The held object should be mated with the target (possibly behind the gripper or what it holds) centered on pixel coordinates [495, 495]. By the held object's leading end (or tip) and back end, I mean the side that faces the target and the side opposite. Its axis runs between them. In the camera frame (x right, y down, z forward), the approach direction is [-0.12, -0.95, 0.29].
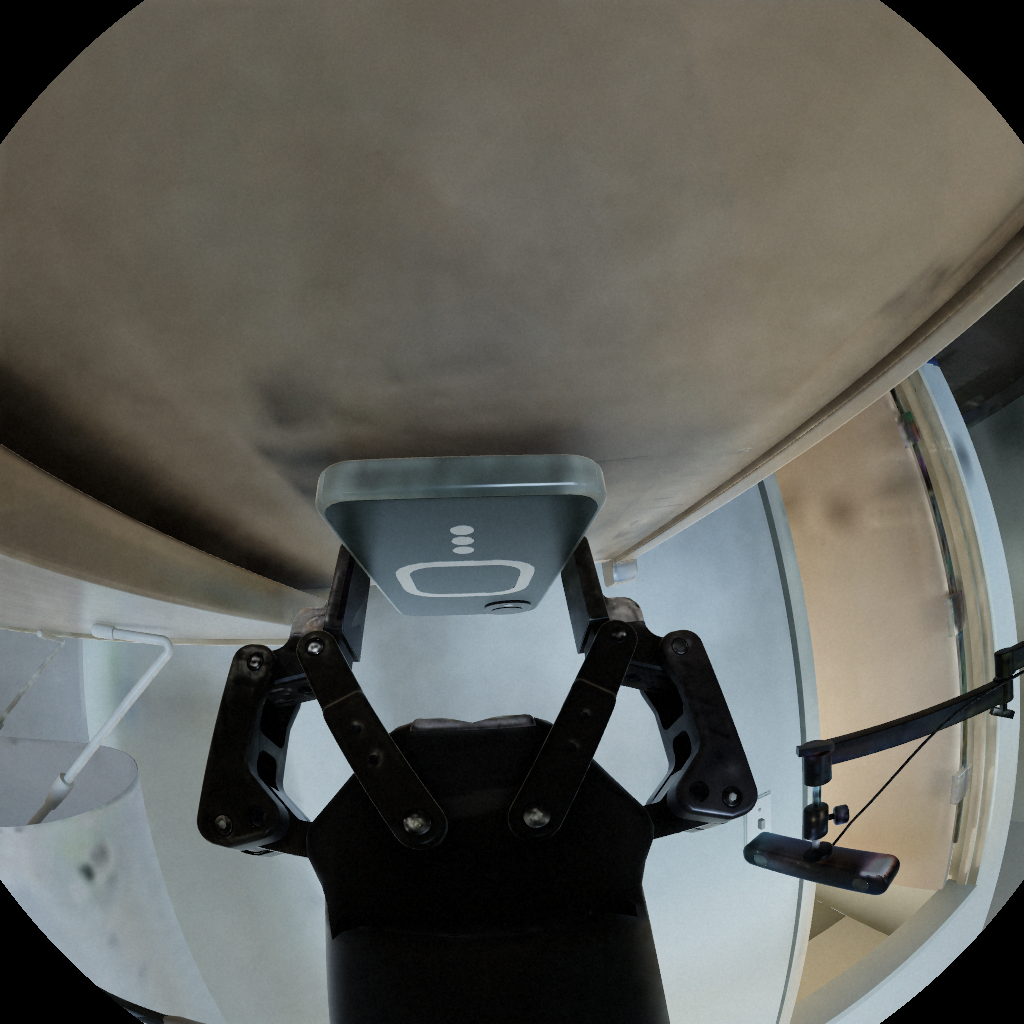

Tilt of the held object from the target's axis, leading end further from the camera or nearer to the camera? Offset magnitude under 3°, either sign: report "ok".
further

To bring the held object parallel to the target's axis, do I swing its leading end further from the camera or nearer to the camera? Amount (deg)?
nearer, 7°

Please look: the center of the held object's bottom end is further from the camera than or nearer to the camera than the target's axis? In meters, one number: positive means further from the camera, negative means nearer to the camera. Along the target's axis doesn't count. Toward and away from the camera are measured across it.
0.0201

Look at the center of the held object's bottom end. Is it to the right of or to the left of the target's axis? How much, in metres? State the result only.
left, 0.0135 m

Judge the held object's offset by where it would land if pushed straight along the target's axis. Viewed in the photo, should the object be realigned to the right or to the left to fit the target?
Right

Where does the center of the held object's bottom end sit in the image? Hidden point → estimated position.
[464, 553]

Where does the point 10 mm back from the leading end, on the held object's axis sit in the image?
[465, 578]

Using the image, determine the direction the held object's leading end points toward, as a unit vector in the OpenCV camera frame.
[-0.07, -0.91, 0.41]

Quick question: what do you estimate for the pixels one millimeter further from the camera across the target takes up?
1.0

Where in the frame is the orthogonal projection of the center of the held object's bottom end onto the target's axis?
[500, 537]

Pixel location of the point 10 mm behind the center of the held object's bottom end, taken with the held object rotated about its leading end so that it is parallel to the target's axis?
[467, 579]

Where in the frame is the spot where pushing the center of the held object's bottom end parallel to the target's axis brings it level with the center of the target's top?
[461, 516]
